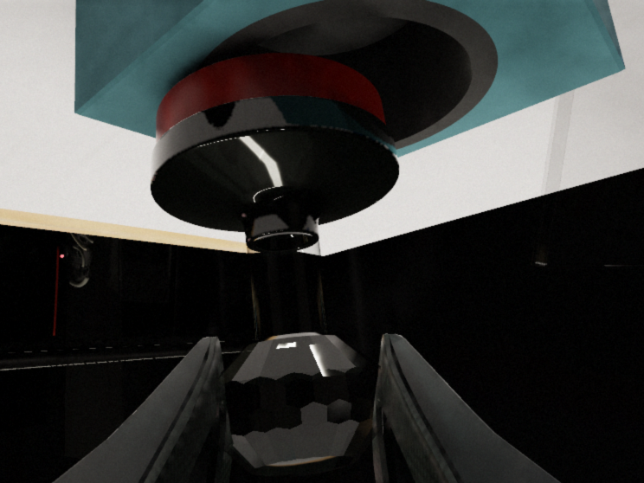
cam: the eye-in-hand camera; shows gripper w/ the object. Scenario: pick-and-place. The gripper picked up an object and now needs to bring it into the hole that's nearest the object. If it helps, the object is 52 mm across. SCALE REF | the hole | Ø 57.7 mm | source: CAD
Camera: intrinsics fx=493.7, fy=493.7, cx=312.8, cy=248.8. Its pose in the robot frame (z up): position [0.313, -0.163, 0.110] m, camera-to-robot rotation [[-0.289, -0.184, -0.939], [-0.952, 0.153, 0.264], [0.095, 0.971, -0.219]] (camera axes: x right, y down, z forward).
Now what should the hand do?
Swing the object's tail end 3.7° away from the camera, pivoting on its leading end. Shift the object 16 mm right. Then push it straight in.
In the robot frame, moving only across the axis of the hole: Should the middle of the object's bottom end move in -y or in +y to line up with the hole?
-y
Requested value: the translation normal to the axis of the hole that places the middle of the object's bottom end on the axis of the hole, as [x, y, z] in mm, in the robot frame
[-5.7, -15.2, 0.0]
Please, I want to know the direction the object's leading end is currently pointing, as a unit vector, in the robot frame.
[-0.06, 0.03, -1.00]
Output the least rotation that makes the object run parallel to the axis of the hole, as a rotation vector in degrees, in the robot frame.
[-2, -3, 0]
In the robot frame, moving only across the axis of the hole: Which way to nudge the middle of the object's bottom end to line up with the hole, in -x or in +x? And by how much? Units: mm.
-x, 6 mm
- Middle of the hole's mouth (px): (341, 103)
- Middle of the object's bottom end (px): (271, 126)
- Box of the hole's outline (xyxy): [213, 17, 472, 155]
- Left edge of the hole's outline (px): (216, 116)
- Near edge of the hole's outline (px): (344, 18)
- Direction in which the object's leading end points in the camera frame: [-0.11, -0.95, 0.28]
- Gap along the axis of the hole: 5 mm
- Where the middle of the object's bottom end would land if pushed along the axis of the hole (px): (270, 107)
